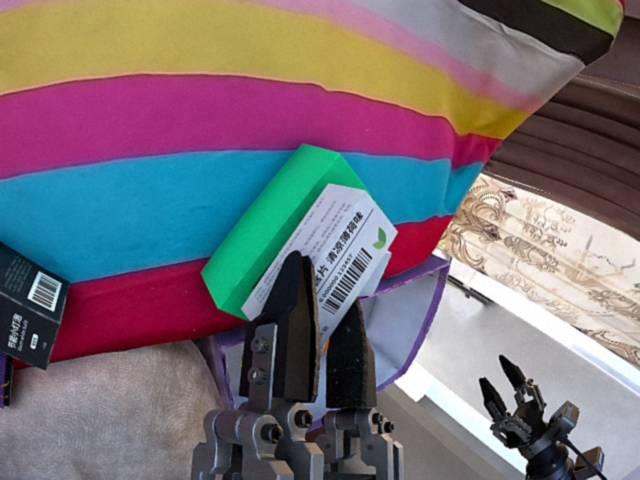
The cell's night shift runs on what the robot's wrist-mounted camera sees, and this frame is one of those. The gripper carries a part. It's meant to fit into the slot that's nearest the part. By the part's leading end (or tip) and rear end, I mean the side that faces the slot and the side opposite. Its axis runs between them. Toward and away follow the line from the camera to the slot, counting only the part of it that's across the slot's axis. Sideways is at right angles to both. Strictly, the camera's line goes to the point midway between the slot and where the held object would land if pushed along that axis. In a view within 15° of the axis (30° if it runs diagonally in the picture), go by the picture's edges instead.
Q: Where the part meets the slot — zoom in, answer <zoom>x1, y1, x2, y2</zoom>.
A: <zoom>180, 140, 420, 380</zoom>
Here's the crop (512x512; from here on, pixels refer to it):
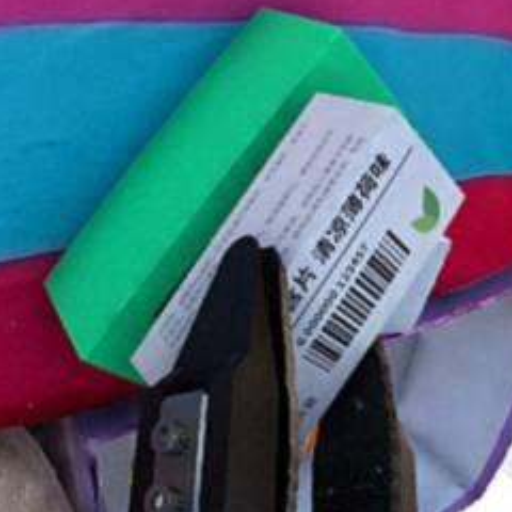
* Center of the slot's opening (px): (271, 244)
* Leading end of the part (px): (269, 258)
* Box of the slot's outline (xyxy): [141, 96, 385, 370]
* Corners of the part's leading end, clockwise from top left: (315, 90), (388, 171), (229, 407), (127, 359)
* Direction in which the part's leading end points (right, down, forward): [-0.58, -0.27, 0.77]
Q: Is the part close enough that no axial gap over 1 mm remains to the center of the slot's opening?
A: No
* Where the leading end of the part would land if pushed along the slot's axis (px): (238, 232)
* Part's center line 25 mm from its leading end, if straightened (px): (334, 313)
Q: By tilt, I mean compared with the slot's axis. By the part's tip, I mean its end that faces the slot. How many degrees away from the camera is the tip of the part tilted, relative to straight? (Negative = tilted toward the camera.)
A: 5°
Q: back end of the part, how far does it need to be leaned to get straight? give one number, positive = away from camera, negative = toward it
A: +5°
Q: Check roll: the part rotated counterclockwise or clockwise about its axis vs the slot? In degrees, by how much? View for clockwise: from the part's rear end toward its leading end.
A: Clockwise, 1°
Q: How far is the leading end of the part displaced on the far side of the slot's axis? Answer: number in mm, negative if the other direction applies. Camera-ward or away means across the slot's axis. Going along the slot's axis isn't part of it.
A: -11.4
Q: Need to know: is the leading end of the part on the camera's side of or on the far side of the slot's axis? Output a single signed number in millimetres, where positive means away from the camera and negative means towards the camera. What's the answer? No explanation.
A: -11.4
